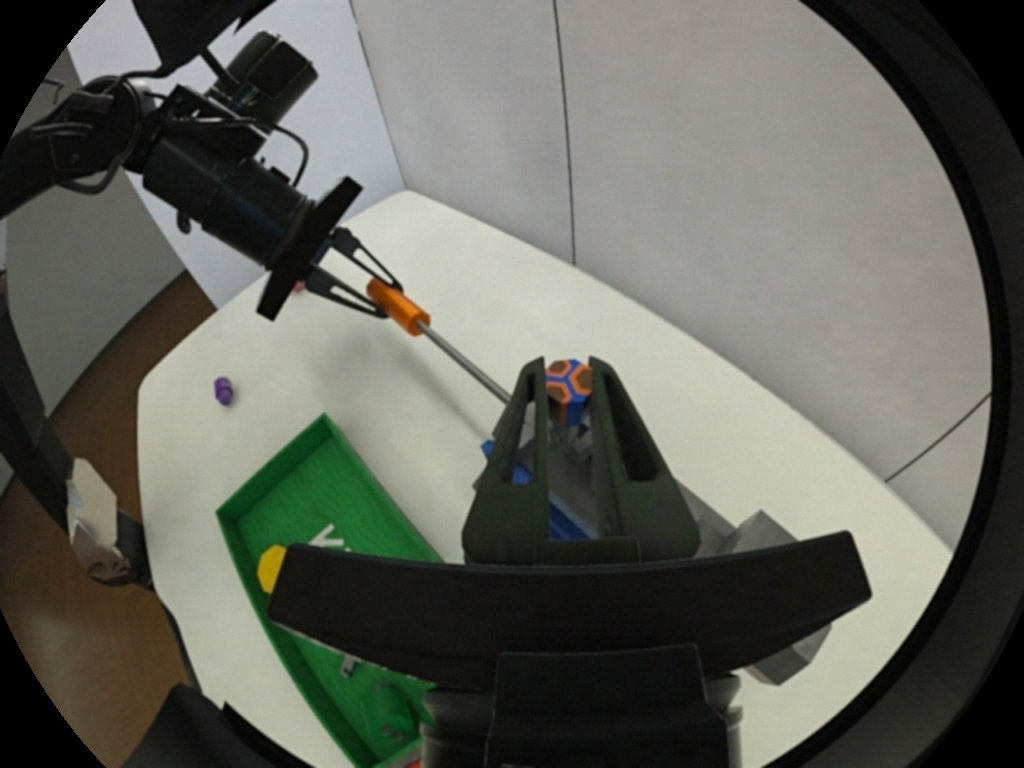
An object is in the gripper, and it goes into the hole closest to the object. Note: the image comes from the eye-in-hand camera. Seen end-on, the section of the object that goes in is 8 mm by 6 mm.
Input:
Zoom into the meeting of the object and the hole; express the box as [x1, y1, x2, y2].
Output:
[520, 400, 630, 510]
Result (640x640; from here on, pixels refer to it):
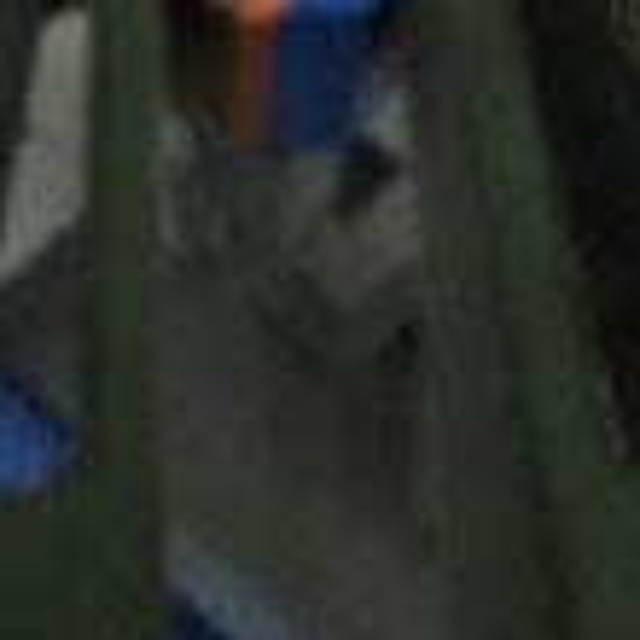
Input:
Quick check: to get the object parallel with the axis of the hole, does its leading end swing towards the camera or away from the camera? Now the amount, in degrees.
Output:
Towards, 1°
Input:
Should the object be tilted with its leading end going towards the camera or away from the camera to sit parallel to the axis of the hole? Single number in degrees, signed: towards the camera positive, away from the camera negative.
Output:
1
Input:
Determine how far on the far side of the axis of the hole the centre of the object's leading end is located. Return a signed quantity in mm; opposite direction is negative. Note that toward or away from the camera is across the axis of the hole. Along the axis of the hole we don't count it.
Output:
-7
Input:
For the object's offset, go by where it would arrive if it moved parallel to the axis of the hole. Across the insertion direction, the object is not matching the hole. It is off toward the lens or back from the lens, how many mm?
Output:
Toward the lens, 7 mm.
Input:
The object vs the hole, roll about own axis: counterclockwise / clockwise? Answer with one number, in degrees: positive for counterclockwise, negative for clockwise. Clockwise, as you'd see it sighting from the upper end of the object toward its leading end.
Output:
6
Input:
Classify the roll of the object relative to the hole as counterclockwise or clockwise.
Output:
Counterclockwise
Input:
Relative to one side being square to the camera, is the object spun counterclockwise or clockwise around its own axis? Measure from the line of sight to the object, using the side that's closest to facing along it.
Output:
Clockwise
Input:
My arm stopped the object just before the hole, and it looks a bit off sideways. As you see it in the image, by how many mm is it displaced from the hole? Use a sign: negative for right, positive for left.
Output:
+5 mm
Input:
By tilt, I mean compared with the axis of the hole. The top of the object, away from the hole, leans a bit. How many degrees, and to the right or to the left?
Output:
3° to the right
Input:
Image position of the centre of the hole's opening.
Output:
(333, 160)
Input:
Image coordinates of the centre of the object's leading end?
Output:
(258, 234)
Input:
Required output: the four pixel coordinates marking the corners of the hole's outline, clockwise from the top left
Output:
(256, 154), (321, 94), (411, 167), (346, 229)
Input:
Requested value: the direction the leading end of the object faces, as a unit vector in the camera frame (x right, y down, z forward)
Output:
[0.09, 0.56, 0.82]
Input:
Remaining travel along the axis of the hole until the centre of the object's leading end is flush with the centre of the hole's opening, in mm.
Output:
3 mm
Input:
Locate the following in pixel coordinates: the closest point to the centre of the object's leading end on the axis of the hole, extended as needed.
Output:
(334, 142)
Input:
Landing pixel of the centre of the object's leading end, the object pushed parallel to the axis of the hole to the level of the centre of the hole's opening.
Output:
(258, 251)
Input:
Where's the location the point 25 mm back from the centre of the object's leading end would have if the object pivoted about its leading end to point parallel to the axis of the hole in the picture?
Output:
(252, 41)
